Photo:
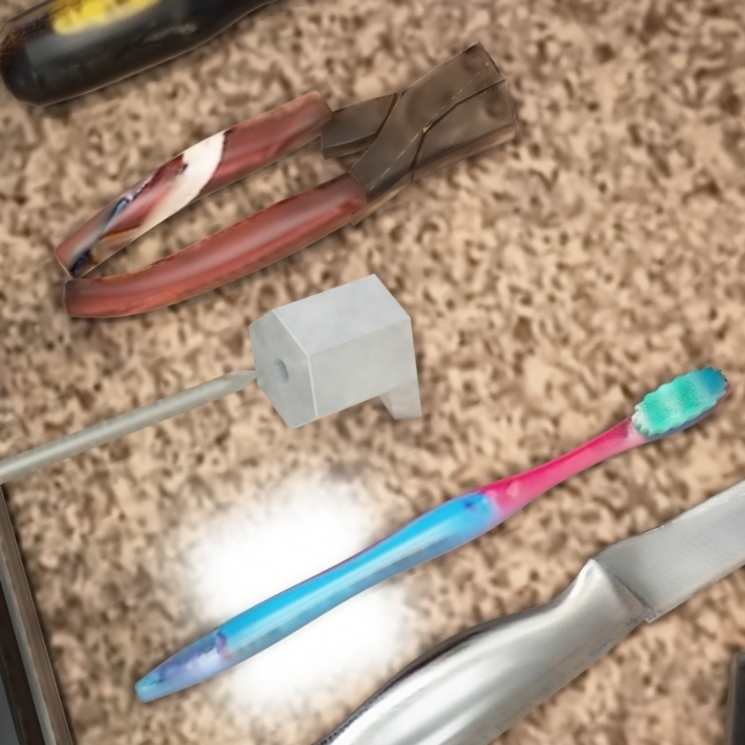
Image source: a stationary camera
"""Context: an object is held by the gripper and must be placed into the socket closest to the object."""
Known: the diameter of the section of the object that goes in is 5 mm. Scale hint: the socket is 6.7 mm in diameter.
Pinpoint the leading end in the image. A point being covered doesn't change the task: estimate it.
(256, 372)
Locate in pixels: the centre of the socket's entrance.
(281, 370)
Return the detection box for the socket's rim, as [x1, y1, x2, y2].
[274, 358, 288, 383]
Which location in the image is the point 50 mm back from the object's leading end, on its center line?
(65, 448)
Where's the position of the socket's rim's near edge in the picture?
(287, 368)
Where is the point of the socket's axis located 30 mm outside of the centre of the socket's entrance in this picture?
(172, 411)
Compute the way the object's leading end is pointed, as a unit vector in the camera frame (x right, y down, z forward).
[0.86, -0.35, 0.37]
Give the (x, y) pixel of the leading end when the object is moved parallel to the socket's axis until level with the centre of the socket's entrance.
(273, 366)
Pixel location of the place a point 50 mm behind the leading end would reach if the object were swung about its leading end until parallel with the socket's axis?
(69, 442)
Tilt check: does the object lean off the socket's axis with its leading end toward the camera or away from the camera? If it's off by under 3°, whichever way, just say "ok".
toward
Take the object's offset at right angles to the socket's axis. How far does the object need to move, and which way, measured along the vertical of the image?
1.6 mm toward the bottom
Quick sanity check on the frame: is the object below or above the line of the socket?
Above
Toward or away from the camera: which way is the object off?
Away from the camera
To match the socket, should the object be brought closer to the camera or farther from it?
Closer
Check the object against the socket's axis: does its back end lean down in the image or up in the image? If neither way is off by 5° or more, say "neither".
neither
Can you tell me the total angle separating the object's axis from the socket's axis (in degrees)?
7°
